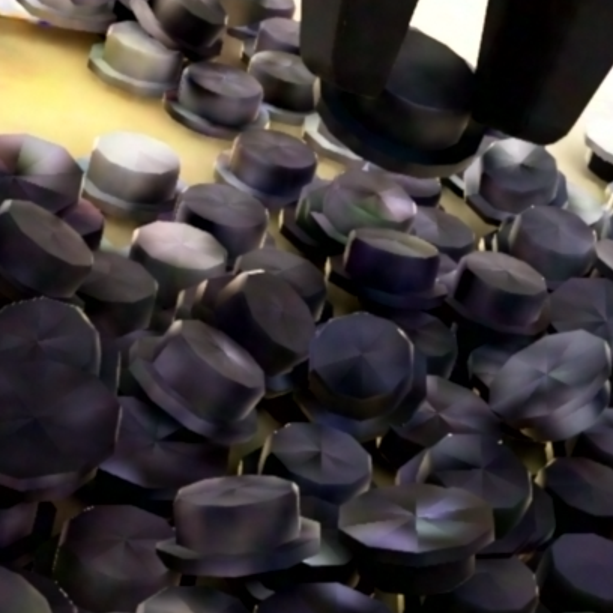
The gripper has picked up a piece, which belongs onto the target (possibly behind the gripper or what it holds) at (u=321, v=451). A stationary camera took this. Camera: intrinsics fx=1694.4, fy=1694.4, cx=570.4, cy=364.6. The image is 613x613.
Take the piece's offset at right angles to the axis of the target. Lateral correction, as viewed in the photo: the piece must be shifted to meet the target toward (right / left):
Right

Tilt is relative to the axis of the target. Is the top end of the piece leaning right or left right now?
Right

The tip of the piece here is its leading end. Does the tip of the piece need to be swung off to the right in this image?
Yes.

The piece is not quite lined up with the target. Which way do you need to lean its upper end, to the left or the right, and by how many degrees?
To the left, 6°

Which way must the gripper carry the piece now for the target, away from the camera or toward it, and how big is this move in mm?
Away from the camera, 6.3 mm.

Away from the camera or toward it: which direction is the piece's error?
Toward the camera.

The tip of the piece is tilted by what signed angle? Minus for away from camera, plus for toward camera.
-12°
